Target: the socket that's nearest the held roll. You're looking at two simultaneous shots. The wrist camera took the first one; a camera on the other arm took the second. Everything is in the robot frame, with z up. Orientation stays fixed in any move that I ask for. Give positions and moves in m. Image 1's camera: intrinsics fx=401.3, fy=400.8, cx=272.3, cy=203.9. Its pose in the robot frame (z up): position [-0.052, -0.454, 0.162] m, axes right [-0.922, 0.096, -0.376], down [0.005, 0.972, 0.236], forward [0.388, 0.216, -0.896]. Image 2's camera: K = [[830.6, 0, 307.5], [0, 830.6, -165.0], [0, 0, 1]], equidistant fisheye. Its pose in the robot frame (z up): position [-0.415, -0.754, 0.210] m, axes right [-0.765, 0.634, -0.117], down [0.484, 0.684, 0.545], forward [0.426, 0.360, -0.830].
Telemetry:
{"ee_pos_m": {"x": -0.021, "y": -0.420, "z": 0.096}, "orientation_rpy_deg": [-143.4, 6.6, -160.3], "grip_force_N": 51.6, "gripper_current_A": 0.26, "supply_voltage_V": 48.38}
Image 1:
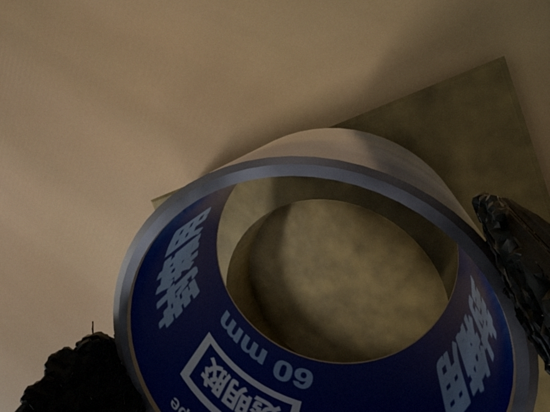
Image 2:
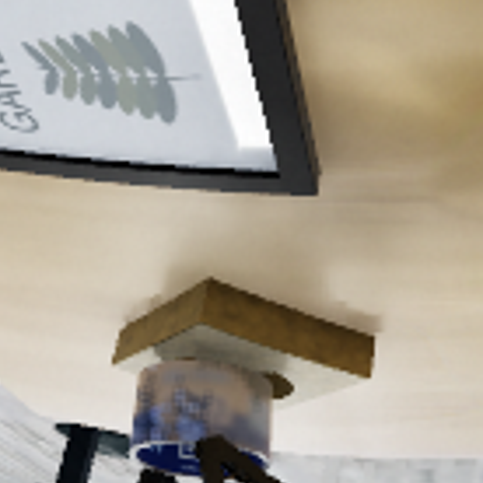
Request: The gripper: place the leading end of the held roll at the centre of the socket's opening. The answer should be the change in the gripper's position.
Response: {"x": 0.006, "y": 0.025, "z": -0.014}

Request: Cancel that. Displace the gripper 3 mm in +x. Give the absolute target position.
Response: {"x": -0.018, "y": -0.420, "z": 0.096}
